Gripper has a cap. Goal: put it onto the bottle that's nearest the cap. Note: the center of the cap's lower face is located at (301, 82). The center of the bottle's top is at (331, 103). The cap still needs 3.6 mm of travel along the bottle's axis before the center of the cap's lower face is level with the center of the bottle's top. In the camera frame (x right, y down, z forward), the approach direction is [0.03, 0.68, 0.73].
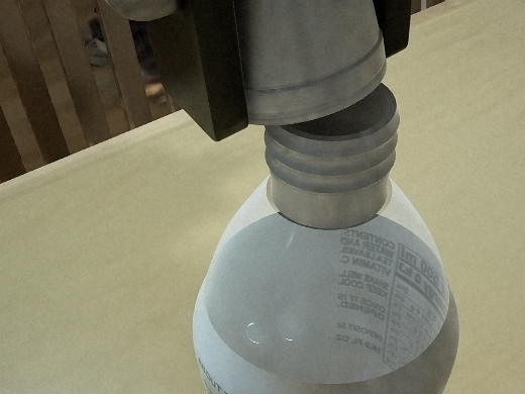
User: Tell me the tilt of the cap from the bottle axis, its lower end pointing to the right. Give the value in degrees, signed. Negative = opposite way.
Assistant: 11.6

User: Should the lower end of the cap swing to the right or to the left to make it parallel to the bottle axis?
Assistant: Left

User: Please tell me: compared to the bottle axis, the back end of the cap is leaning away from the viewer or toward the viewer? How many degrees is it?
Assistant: Away, 5.9 degrees

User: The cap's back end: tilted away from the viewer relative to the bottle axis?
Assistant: Yes

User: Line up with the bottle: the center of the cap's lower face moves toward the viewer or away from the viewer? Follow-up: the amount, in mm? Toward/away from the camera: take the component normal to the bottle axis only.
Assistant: Toward, 1 mm

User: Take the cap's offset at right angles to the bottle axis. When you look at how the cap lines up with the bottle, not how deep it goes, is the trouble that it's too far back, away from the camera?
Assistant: Yes
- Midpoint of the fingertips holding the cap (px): (286, 70)
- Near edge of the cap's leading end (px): (297, 124)
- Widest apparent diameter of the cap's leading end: 173 px
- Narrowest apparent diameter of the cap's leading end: 73 px
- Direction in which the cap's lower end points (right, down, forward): [0.22, 0.74, 0.63]
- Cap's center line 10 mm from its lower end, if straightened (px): (301, 33)
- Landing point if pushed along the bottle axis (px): (301, 99)
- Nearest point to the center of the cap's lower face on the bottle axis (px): (331, 86)
